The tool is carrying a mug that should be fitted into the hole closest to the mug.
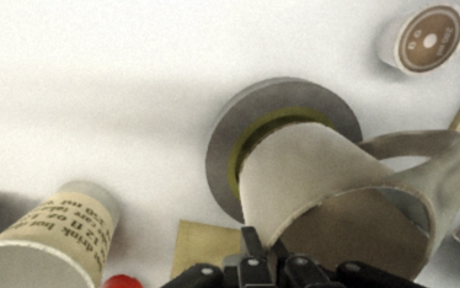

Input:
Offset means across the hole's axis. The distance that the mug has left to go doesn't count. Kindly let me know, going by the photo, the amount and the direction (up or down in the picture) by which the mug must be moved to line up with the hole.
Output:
Down, 5.5 mm
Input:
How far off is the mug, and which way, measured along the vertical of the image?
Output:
5.5 mm toward the top
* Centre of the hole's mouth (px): (284, 165)
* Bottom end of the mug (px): (291, 175)
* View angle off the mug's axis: 30°
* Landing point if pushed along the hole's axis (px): (281, 159)
